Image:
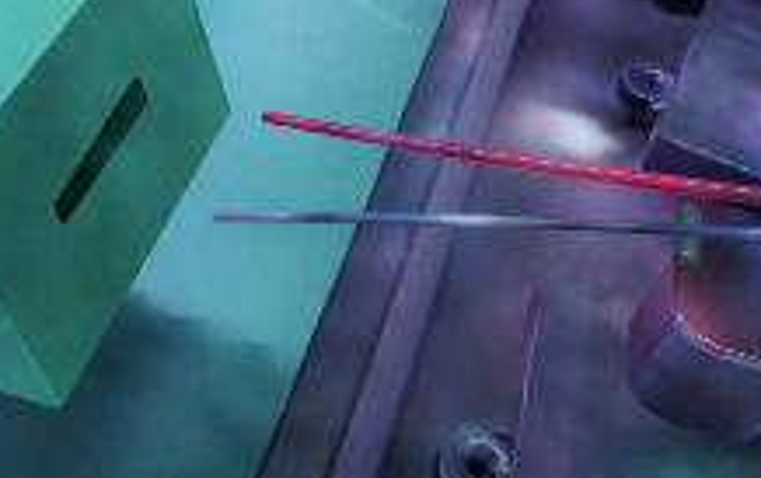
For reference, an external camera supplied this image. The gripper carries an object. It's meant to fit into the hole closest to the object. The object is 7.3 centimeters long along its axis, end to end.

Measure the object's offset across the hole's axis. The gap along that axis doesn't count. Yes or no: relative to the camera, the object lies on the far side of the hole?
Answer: Yes

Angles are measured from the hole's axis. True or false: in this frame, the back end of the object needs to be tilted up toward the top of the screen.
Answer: False

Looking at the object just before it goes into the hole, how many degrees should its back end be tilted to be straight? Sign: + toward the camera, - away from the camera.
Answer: -2°
